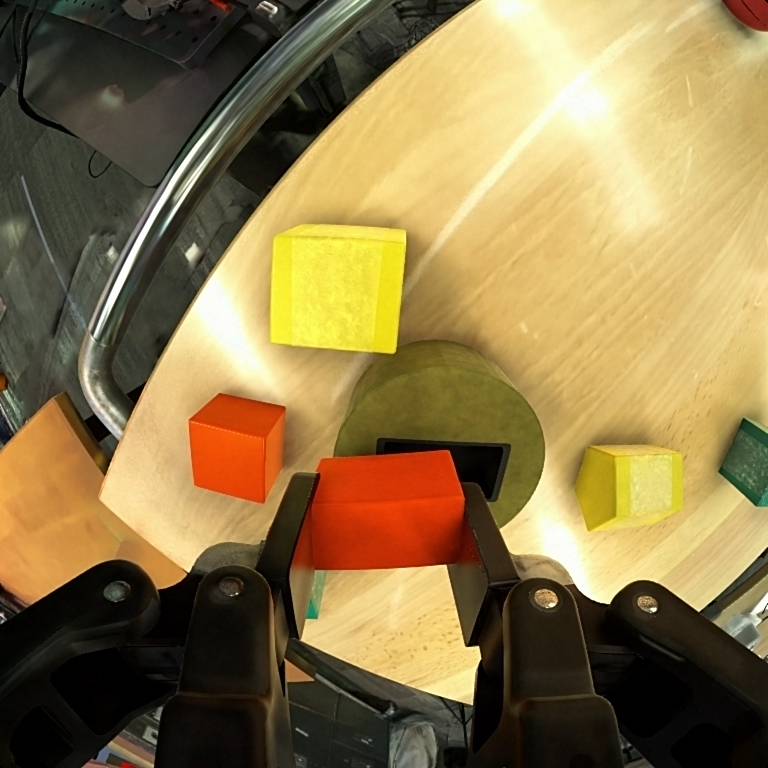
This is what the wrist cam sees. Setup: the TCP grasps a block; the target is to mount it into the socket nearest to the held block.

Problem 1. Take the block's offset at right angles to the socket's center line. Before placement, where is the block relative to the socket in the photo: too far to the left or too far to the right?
It's too far to the left.
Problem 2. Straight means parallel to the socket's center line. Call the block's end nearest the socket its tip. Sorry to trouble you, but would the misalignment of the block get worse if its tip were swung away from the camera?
Yes
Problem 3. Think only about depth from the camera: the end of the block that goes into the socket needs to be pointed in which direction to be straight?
Toward the camera
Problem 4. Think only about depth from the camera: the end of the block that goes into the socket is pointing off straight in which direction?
Away from the camera
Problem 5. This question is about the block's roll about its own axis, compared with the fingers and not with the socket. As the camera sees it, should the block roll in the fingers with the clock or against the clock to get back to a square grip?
with the clock
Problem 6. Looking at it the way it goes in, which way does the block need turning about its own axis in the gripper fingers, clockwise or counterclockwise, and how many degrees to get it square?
9° clockwise
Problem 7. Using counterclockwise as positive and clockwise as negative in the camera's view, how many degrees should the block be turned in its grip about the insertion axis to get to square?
-9°
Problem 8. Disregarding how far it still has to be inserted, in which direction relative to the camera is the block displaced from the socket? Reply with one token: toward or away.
toward
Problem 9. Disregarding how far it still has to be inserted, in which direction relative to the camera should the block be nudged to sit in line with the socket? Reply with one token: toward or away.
away
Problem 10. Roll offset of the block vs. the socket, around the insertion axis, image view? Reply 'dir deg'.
ccw 8
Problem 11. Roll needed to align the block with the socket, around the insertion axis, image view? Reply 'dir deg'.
cw 8
